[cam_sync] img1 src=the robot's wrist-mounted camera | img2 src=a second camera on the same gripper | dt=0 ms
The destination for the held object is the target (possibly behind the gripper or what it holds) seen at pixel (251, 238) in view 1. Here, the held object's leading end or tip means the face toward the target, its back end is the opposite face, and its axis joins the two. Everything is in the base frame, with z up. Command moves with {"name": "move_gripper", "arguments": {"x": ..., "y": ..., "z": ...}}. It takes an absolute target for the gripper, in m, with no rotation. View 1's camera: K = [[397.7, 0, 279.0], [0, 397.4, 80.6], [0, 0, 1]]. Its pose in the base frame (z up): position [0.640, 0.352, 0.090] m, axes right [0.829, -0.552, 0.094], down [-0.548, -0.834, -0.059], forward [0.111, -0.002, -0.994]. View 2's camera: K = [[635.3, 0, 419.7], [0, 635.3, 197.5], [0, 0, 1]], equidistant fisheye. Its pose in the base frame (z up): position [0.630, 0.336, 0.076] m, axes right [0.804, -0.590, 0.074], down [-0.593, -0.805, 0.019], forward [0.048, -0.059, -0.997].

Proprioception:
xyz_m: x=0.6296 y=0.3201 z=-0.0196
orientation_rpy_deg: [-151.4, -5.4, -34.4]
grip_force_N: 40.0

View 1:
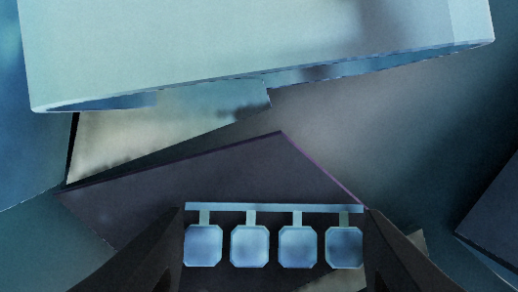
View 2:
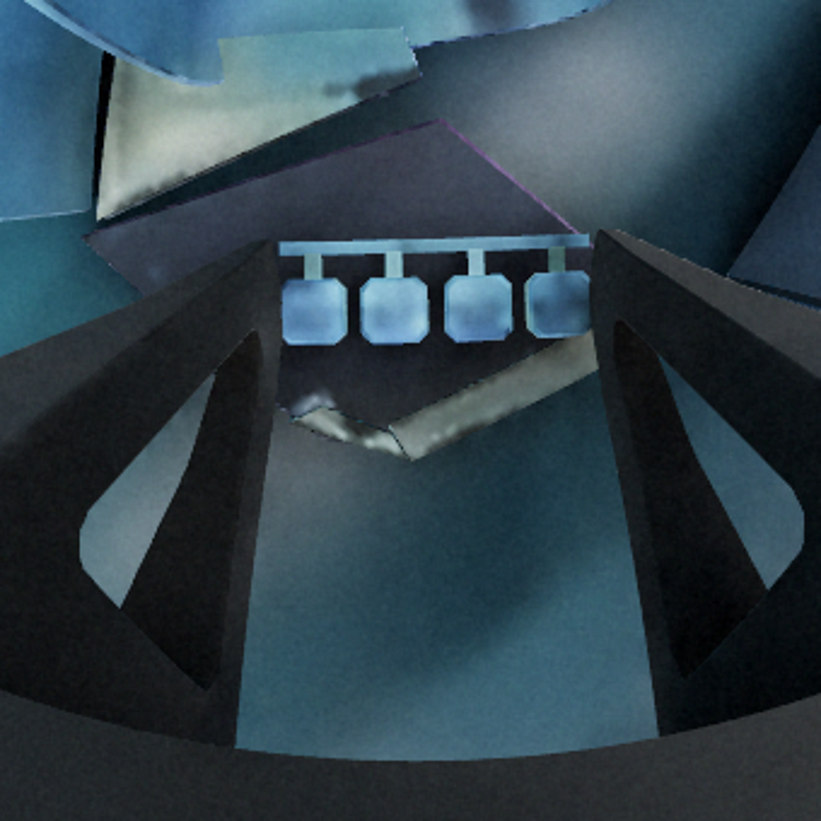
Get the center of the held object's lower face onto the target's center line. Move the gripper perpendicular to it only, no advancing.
{"name": "move_gripper", "arguments": {"x": 0.6227, "y": 0.3207, "z": -0.0196}}

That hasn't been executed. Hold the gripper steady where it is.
{"name": "move_gripper", "arguments": {"x": 0.6296, "y": 0.3201, "z": -0.0196}}
